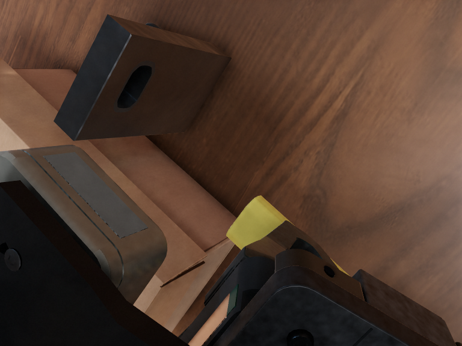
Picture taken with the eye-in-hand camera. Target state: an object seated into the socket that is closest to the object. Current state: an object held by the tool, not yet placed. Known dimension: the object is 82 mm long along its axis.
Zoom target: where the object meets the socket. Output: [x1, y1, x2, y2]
[40, 10, 320, 290]
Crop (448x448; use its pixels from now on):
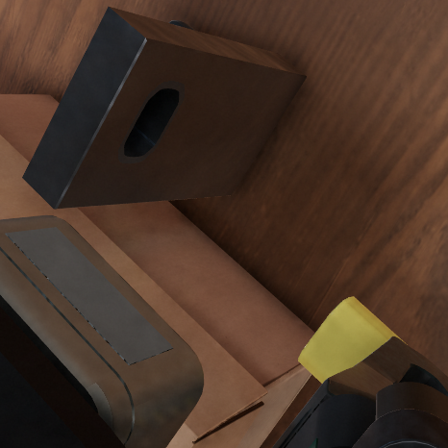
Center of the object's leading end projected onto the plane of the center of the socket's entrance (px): [121, 142]
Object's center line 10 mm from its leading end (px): [351, 352]
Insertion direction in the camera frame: [-0.72, -0.64, 0.27]
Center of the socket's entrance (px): [151, 123]
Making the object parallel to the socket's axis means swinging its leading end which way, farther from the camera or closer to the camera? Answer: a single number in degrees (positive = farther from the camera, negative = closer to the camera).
-1
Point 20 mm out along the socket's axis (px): [194, 161]
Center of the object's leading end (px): [325, 328]
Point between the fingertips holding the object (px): [383, 387]
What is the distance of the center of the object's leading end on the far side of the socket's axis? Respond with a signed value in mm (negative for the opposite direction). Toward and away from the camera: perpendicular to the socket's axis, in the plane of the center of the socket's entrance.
-5.4
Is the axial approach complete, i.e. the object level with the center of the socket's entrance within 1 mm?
No
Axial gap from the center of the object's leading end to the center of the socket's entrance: 87.6 mm
